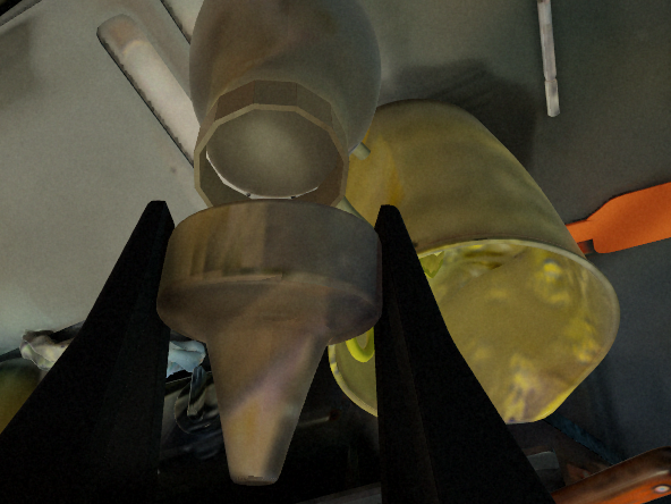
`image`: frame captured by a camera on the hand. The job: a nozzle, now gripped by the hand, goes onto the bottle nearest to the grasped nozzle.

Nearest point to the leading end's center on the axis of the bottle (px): (267, 246)
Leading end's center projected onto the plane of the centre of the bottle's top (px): (277, 174)
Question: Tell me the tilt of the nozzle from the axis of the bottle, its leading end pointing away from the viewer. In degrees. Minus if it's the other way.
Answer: -23
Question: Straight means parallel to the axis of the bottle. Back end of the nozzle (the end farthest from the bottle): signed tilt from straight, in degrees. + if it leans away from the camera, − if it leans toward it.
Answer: 23°
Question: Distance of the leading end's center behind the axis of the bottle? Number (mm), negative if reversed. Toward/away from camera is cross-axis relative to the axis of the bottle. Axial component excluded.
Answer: -0.2
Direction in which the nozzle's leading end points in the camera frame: [0.01, -0.85, 0.52]
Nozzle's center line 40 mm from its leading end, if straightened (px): (269, 406)
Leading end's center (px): (274, 245)
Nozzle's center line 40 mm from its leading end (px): (269, 447)
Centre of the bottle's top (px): (271, 174)
